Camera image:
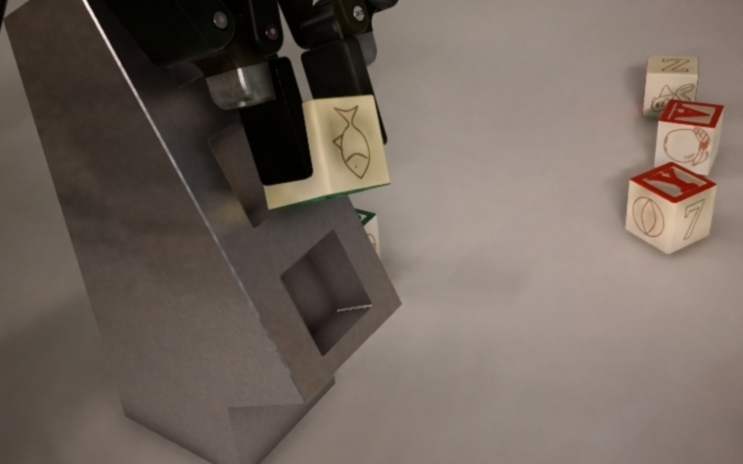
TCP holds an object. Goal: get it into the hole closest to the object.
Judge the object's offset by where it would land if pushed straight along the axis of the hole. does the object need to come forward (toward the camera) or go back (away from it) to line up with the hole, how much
forward, 11.2 mm
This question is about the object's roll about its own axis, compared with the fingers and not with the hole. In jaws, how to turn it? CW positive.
-11°
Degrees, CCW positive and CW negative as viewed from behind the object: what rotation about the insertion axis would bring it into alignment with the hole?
21°
